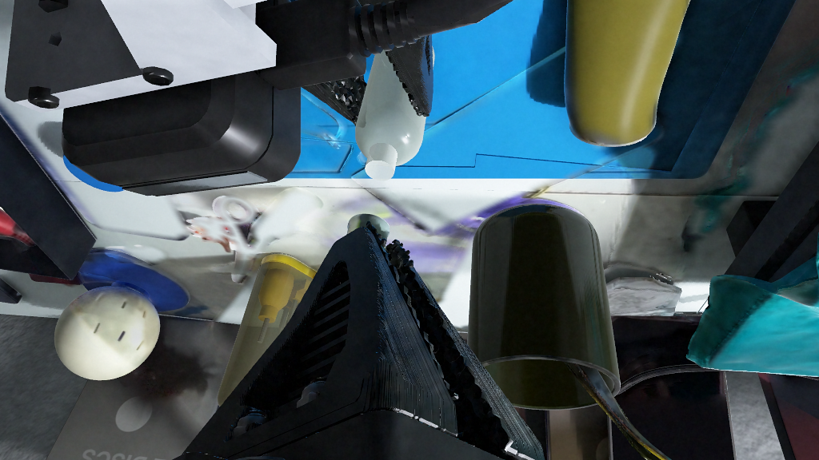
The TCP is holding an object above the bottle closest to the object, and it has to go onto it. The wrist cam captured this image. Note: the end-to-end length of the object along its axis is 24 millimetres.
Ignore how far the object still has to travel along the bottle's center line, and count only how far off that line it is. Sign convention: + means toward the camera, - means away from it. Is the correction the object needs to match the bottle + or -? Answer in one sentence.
The correction is +.

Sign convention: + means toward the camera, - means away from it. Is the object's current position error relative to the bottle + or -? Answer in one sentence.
The error is -.

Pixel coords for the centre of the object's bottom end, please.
(369, 226)

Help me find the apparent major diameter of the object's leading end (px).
42

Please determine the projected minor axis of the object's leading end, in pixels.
25

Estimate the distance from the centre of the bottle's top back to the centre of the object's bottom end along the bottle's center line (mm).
21.9

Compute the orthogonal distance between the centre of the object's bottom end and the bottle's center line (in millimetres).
5.4
